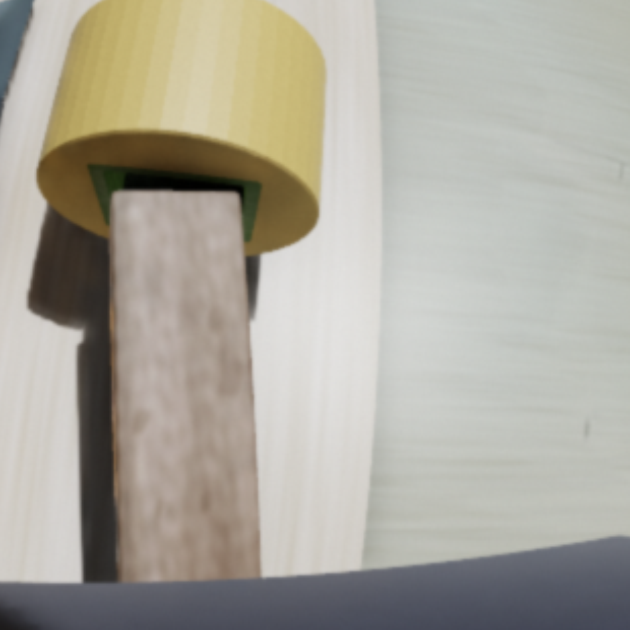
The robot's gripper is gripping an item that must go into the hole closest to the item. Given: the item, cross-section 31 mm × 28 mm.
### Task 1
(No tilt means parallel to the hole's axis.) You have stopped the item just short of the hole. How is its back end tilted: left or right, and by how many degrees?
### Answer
Right, 10°

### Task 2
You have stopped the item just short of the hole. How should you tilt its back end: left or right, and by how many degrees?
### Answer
Left, 10°

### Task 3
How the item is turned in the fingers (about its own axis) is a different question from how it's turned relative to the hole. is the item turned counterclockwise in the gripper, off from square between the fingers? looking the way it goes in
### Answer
no

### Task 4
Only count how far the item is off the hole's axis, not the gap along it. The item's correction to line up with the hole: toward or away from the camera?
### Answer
Away

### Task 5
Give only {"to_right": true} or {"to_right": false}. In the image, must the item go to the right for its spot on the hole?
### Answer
{"to_right": true}

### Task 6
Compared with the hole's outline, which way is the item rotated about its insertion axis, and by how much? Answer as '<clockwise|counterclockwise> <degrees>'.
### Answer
clockwise 8

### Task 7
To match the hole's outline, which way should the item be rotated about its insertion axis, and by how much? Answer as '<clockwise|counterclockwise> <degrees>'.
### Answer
counterclockwise 8
